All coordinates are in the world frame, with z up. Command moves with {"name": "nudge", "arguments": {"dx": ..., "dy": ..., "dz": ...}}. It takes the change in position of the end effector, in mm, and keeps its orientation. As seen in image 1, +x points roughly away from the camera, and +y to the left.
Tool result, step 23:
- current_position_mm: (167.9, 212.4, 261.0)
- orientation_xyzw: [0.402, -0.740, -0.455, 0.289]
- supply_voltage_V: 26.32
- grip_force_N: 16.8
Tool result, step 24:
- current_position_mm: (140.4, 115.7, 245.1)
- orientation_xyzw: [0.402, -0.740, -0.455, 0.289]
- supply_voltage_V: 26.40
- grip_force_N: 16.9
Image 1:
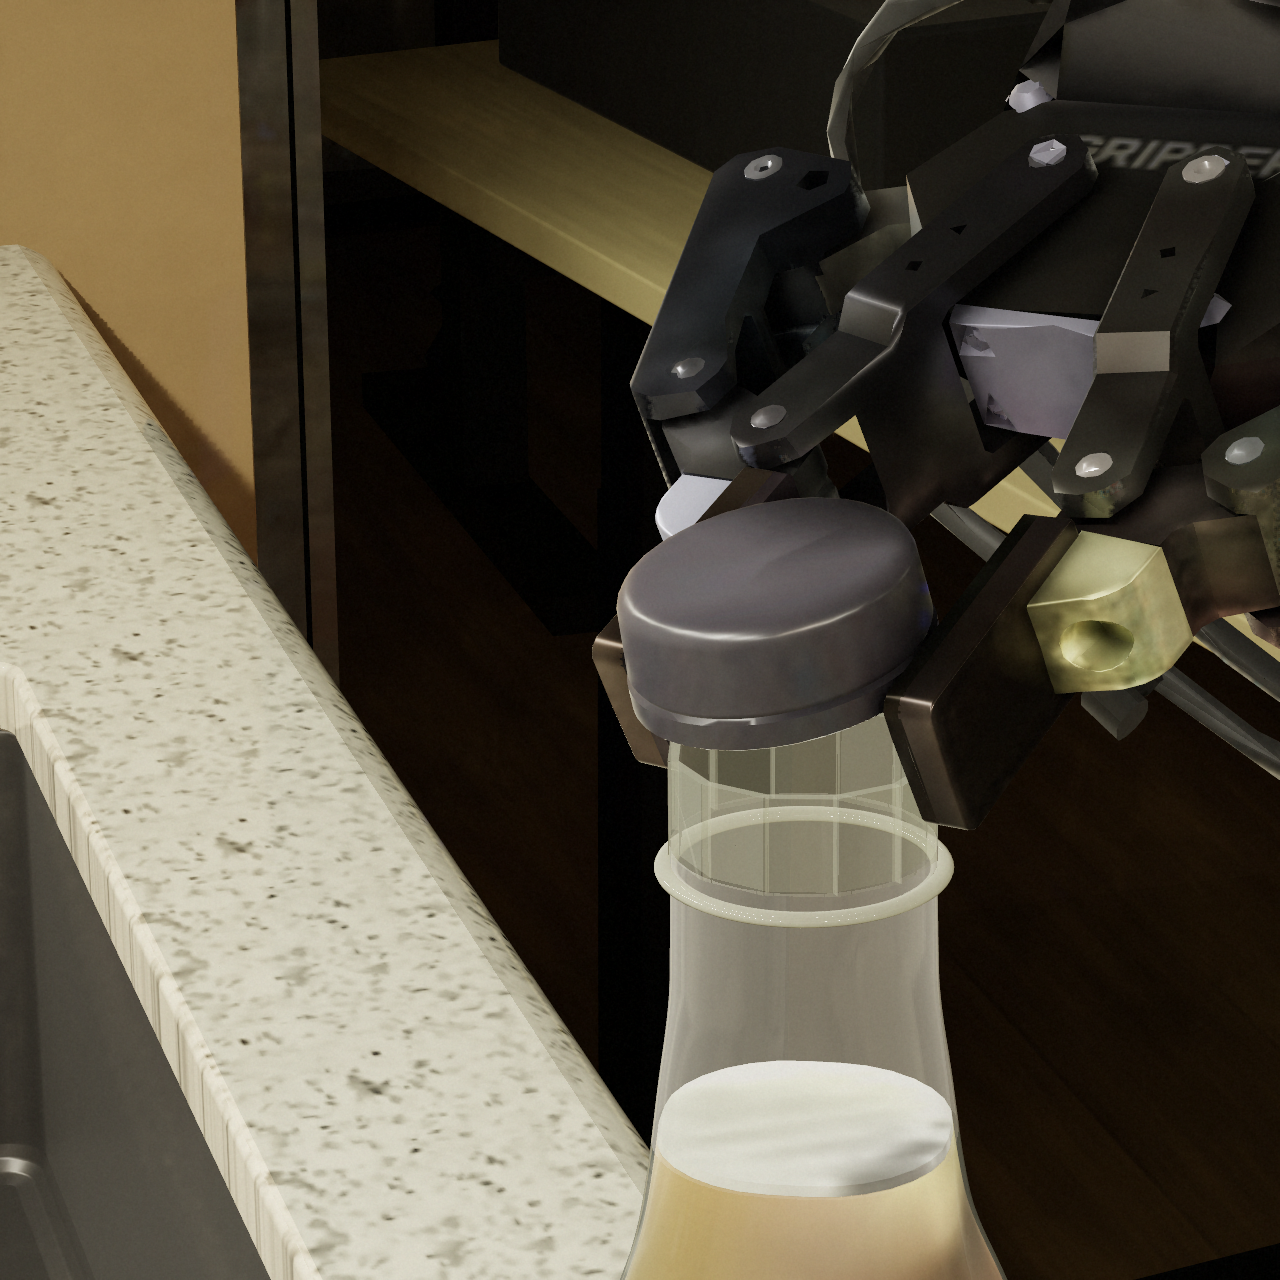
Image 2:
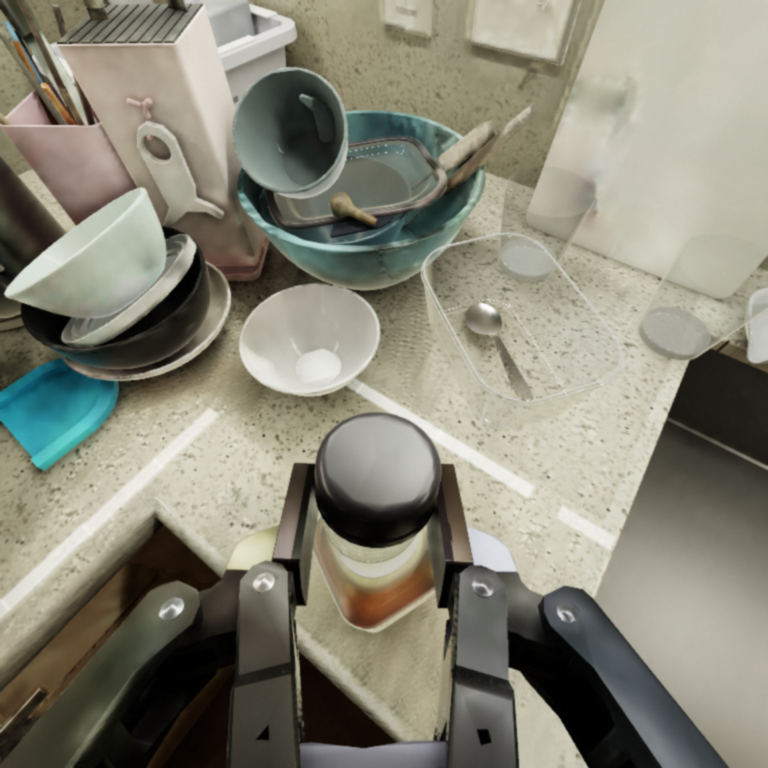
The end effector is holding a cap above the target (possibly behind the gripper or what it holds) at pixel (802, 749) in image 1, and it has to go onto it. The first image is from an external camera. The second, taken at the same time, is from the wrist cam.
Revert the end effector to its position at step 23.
{"name": "nudge", "arguments": {"dx": 27.5, "dy": 96.7, "dz": 15.9}}
